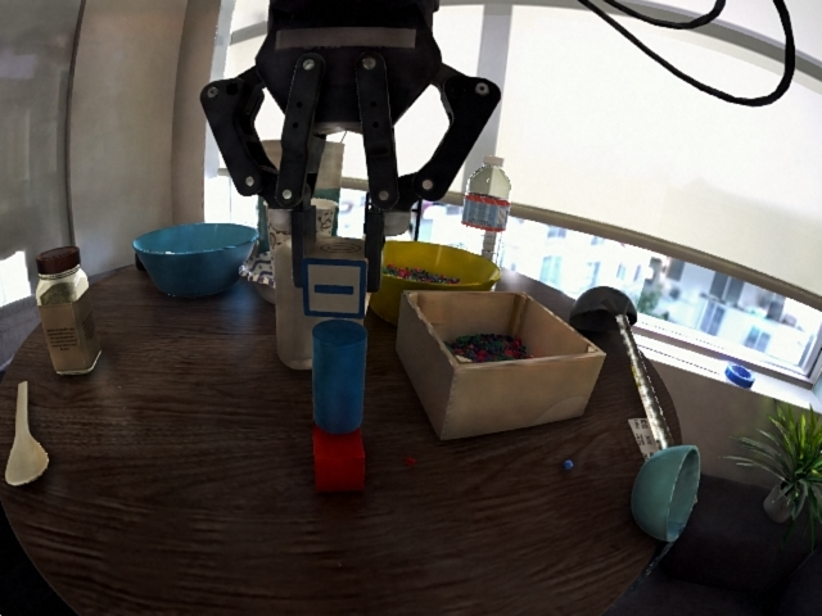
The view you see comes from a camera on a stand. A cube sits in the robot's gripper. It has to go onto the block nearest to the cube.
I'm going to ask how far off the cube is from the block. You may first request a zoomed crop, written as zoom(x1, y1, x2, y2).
zoom(210, 220, 390, 400)
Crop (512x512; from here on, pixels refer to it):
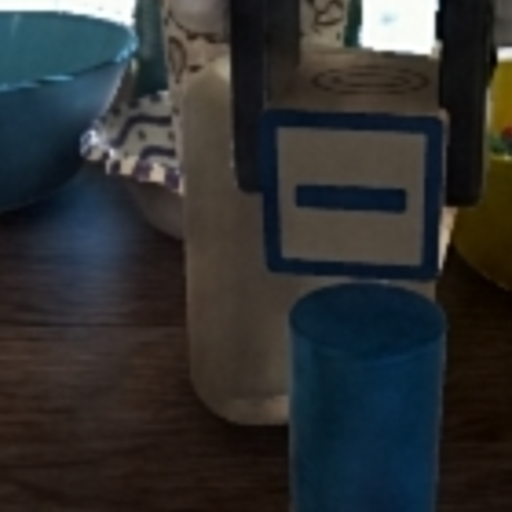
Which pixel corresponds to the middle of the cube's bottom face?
(368, 237)
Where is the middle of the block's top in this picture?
(367, 314)
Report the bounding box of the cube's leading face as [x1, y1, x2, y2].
[265, 196, 459, 285]
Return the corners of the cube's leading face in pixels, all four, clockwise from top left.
(308, 196), (459, 205), (438, 285), (265, 273)
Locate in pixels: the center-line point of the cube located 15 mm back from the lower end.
(366, 160)
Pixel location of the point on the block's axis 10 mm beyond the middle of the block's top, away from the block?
(369, 265)
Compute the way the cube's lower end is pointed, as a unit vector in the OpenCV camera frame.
[-0.06, 0.88, 0.46]
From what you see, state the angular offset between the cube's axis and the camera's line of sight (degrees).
63
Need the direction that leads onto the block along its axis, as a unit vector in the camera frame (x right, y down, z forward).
[-0.11, 0.92, 0.39]
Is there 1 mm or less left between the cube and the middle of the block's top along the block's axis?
No
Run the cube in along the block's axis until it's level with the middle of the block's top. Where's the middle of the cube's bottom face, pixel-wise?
(364, 313)
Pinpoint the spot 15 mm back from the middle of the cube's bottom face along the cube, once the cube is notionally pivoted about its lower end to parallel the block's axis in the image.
(372, 157)
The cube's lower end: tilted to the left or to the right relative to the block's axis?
Right
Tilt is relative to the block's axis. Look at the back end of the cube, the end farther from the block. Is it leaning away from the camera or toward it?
Toward it
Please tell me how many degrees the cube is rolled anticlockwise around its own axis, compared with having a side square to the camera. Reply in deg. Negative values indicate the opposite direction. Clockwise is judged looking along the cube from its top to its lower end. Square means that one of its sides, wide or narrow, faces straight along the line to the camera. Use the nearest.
-12
